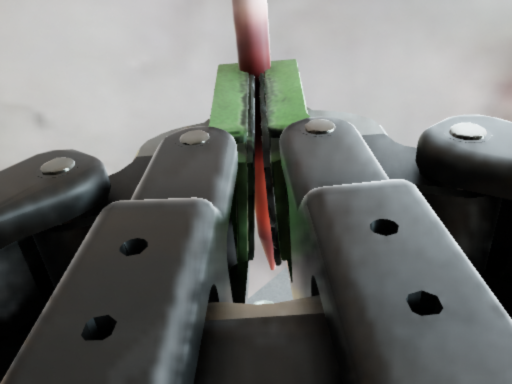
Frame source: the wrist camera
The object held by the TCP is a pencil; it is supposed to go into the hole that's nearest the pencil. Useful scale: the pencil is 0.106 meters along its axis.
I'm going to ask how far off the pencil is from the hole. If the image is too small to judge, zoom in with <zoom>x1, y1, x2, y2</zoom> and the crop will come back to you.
<zoom>150, 160, 370, 380</zoom>
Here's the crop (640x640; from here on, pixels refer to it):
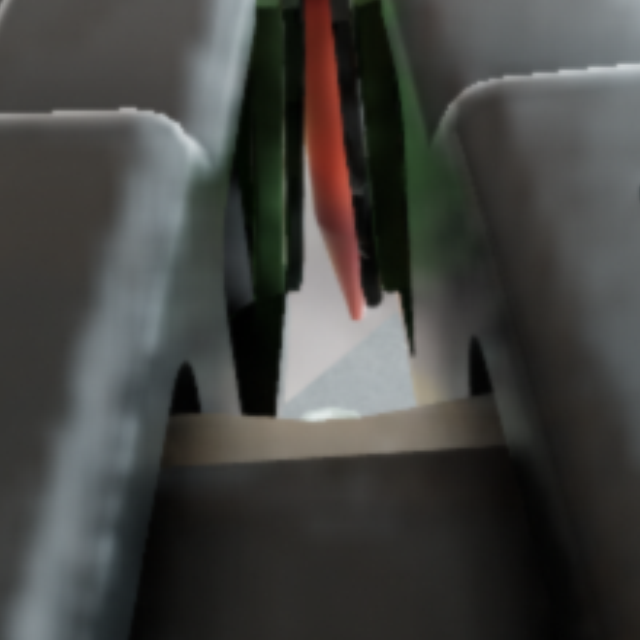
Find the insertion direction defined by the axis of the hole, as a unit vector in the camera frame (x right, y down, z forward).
[-0.07, 0.78, 0.62]
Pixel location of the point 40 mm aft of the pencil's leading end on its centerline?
(332, 38)
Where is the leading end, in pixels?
(357, 318)
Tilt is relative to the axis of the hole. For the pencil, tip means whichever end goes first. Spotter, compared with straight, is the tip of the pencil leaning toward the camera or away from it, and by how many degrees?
Away from the camera, 4°
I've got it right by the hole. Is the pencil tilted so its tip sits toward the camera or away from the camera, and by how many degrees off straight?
Tip away from the camera, 4°
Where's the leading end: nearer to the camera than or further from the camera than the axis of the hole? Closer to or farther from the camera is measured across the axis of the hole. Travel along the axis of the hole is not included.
Nearer
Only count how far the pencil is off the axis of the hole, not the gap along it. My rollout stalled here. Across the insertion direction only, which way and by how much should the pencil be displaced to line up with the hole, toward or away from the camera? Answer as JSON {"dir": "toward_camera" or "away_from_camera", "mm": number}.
{"dir": "away_from_camera", "mm": 4.3}
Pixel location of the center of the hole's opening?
(334, 446)
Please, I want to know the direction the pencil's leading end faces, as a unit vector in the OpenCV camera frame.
[0.08, 0.75, 0.66]
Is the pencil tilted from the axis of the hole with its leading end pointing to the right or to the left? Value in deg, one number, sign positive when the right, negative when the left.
8
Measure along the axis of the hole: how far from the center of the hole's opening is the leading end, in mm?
29.1 mm
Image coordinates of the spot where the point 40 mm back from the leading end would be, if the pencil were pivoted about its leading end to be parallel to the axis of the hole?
(397, 25)
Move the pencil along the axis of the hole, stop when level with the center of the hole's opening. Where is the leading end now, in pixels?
(336, 476)
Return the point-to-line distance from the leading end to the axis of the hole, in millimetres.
4.4 mm
